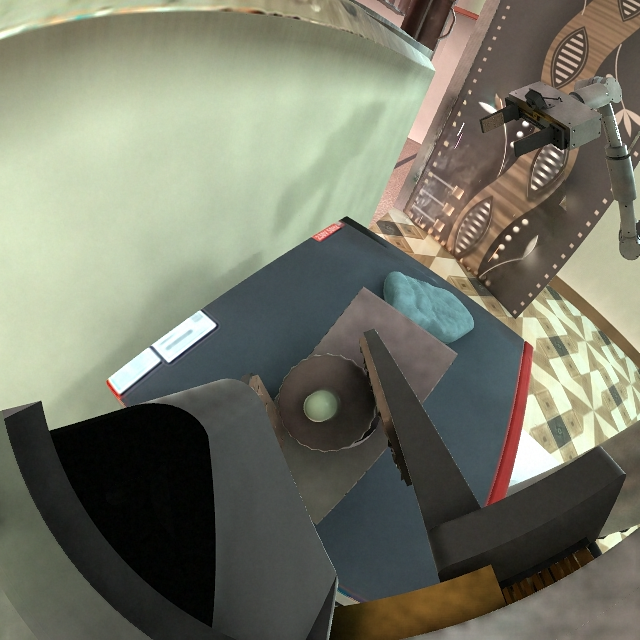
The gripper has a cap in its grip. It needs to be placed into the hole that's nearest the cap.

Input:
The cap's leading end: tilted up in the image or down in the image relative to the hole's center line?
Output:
up
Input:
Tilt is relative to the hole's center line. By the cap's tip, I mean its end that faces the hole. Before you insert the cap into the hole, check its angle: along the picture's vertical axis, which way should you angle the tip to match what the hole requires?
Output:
Down
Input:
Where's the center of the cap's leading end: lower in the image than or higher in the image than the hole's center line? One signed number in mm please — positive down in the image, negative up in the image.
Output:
-2.8
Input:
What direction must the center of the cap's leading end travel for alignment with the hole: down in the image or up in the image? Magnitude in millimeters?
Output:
down, 2.8 mm
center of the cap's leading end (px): [329, 401]
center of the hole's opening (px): [339, 407]
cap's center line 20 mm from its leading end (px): [319, 406]
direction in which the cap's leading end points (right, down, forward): [0.18, 0.17, 0.97]
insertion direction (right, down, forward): [0.22, 0.24, 0.94]
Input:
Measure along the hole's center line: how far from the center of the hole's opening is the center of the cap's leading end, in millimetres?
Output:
Can't tell exactly when looking along the axis: probably 14 to 29 mm. A look from the side would settle it.
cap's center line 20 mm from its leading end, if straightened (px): [316, 401]
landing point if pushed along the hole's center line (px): [338, 401]
